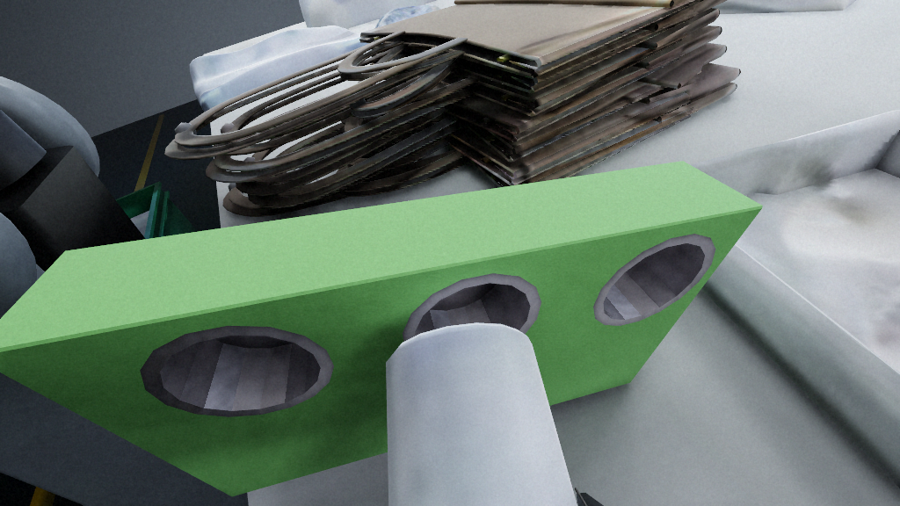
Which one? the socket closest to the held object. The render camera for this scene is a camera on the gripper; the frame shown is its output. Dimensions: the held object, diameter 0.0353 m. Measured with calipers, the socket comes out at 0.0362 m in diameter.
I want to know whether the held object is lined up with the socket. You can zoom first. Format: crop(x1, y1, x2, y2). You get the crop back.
crop(220, 46, 680, 506)
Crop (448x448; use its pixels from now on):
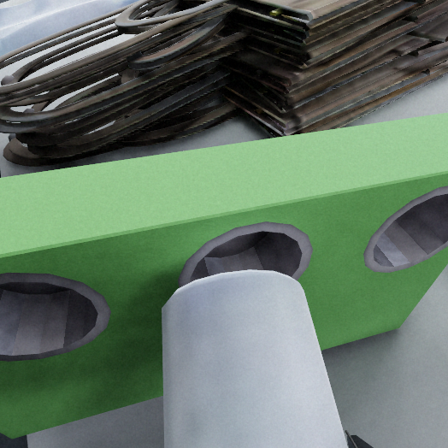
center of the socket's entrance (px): [247, 272]
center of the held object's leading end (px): [232, 294]
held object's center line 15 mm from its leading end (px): [241, 358]
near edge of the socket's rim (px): [236, 236]
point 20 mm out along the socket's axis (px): [270, 332]
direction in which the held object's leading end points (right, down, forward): [-0.13, -0.82, 0.56]
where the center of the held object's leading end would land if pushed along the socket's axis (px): [220, 256]
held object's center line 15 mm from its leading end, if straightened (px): [250, 351]
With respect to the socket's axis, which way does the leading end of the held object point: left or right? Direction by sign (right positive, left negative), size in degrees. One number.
10
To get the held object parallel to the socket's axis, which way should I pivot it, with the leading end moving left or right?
left
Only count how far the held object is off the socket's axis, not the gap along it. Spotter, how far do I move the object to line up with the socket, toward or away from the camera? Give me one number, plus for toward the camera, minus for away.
-12.3 mm
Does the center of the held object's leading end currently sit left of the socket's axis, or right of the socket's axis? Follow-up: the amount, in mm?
6.2 mm left
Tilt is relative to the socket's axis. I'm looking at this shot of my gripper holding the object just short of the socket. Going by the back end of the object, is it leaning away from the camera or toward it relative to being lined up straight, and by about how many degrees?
Away from the camera, 12°
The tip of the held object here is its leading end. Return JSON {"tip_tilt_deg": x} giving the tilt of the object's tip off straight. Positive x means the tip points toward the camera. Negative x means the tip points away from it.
{"tip_tilt_deg": 12}
